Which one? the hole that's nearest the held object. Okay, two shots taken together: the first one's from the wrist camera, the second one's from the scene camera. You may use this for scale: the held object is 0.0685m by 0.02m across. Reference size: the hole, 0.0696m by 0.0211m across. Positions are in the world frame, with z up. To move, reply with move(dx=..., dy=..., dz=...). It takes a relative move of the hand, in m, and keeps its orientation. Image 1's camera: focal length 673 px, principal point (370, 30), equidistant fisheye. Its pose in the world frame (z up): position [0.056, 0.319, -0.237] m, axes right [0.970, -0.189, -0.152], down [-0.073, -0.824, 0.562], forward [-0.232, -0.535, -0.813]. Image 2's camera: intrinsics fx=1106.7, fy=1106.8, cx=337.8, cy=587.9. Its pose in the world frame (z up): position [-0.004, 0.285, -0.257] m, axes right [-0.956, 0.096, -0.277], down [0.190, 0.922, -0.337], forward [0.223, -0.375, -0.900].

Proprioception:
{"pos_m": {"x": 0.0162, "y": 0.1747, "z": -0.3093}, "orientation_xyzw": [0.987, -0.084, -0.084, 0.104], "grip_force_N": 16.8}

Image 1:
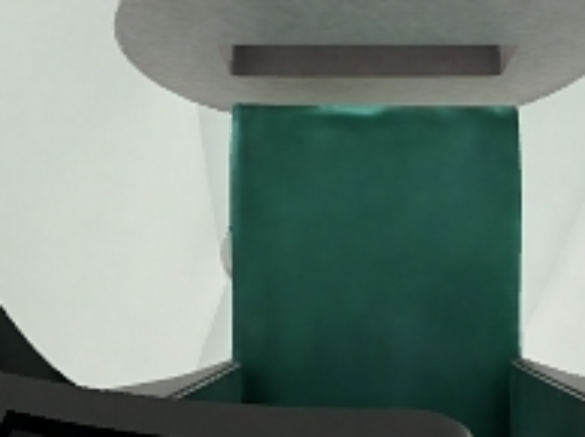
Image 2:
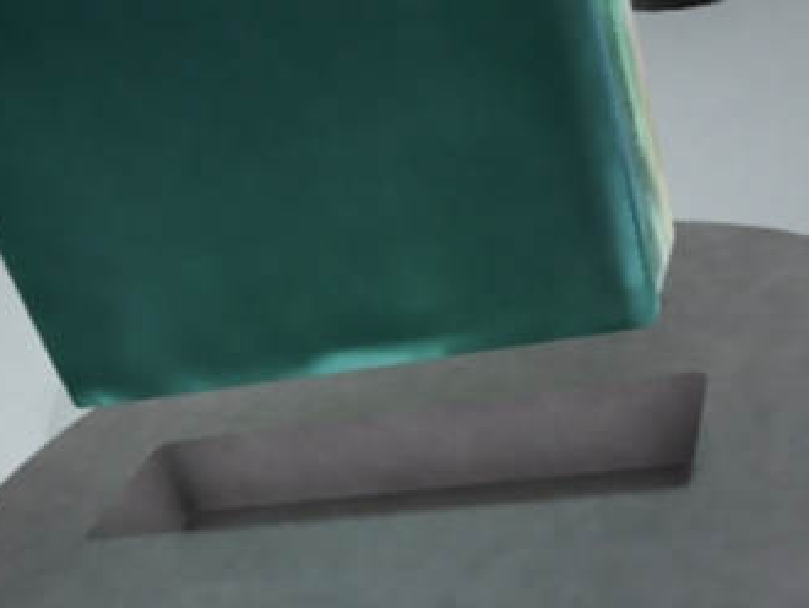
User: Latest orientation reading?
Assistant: [0.987, -0.084, -0.084, 0.104]

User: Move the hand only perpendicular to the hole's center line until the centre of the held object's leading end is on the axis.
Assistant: move(dx=0.0009, dy=0.0089, dz=0.0056)
